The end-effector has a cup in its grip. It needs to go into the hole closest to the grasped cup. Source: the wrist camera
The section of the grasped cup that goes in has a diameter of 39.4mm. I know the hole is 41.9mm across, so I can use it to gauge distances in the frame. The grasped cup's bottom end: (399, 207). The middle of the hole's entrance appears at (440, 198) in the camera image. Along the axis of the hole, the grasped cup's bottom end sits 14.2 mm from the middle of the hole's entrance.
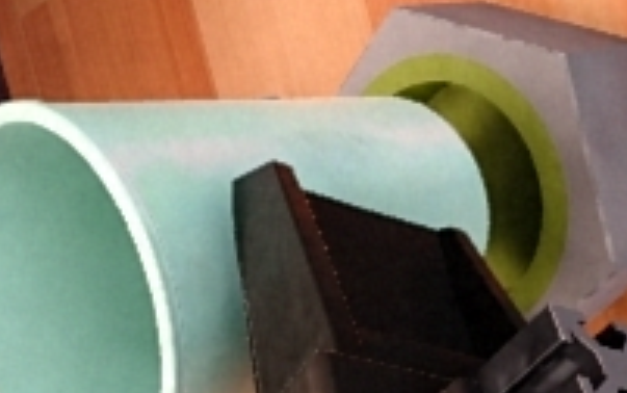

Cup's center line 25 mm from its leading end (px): (294, 237)
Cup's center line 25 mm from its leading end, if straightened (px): (293, 239)
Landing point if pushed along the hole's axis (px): (450, 192)
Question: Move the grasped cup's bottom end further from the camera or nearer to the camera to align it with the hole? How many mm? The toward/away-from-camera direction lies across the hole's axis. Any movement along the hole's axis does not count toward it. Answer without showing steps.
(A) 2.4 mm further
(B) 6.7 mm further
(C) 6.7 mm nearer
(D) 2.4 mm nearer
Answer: A
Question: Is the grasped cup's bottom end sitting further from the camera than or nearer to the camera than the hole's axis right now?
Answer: Nearer
